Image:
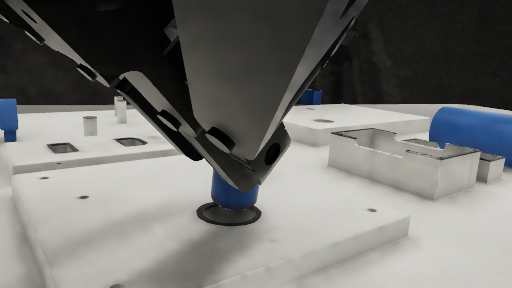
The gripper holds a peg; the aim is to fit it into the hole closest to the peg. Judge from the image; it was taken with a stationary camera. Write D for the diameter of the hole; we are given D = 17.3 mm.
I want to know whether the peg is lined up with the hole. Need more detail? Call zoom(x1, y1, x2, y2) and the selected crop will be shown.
zoom(170, 150, 290, 270)
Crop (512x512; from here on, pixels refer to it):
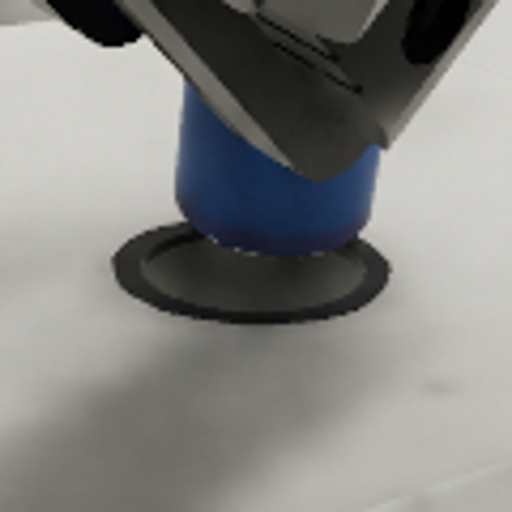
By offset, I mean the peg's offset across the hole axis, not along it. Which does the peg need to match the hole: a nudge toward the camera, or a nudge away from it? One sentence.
It needs a nudge toward the camera.
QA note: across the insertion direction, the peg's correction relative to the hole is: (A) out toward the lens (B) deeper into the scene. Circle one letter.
A
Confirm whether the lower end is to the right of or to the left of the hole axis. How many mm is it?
right, 1.3 mm
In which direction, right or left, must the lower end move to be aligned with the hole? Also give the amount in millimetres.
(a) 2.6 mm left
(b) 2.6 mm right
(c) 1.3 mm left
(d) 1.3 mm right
c
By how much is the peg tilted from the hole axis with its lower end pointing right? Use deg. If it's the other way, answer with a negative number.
-4
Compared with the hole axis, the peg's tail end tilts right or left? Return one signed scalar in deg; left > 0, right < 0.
-4
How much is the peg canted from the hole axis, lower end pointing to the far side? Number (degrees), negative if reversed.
+15
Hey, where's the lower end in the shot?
(272, 199)
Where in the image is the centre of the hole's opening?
(254, 266)
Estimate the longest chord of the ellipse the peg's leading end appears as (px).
199 px
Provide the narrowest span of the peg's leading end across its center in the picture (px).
116 px
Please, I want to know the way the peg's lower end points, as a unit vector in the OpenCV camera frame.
[-0.13, 0.88, 0.46]
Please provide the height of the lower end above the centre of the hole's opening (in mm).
4.2 mm
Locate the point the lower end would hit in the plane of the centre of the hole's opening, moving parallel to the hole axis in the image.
(270, 249)
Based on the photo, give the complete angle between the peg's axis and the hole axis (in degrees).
16 degrees
